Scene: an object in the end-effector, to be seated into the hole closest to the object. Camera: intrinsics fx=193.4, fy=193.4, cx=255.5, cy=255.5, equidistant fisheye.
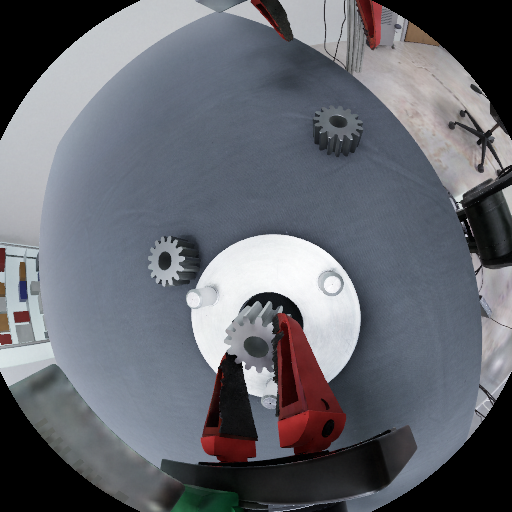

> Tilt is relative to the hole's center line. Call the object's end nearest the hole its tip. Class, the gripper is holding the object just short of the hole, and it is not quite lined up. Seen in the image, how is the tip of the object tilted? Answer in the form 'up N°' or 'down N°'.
up 11.4°

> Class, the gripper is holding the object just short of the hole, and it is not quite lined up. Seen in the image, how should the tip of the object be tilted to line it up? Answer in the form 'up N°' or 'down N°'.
down 11.4°

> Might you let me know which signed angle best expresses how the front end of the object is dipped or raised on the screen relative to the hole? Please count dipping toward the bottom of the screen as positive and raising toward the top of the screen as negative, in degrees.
-11.4°
